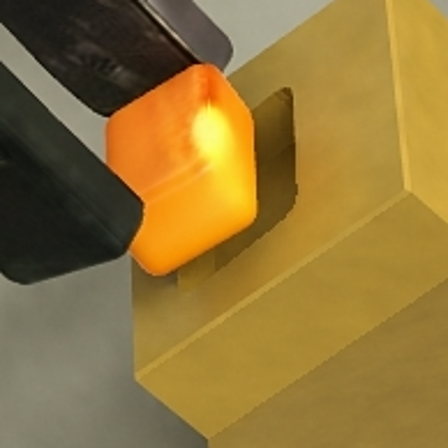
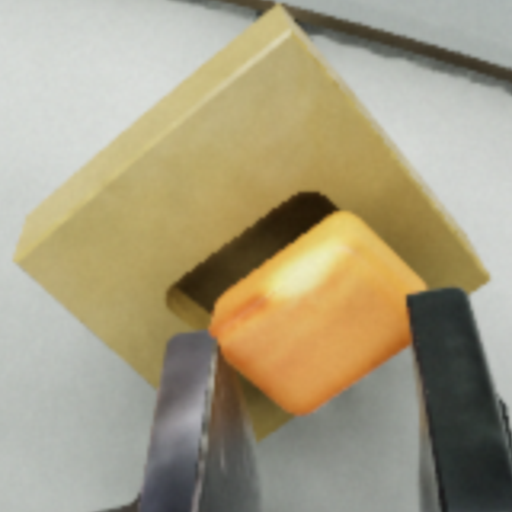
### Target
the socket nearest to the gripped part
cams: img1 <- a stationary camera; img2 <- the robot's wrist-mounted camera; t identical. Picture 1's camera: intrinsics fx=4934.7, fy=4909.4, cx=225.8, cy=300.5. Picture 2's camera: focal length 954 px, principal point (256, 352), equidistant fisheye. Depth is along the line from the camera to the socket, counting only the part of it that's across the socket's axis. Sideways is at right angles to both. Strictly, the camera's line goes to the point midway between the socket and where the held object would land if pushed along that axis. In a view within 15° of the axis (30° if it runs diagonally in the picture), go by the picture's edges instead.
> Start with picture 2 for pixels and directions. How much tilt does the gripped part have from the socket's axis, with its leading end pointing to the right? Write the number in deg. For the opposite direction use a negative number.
3
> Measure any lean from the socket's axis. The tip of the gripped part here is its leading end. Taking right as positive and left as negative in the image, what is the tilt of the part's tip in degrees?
3°
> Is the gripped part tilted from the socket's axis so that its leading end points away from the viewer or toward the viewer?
away
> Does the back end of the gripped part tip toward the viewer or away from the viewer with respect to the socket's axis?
toward
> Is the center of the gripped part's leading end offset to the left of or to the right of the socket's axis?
right
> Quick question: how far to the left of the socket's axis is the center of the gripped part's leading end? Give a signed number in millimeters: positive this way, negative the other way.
-4.1
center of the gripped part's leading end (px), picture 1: (208, 201)
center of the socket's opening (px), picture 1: (235, 189)
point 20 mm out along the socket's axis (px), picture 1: (126, 95)
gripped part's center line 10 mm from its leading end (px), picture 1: (164, 149)
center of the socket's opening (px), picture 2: (284, 287)
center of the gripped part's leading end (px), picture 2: (319, 292)
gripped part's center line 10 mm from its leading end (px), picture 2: (323, 324)
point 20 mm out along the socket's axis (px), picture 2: (302, 377)
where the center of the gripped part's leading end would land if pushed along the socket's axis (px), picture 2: (315, 280)
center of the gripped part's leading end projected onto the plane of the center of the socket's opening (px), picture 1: (225, 215)
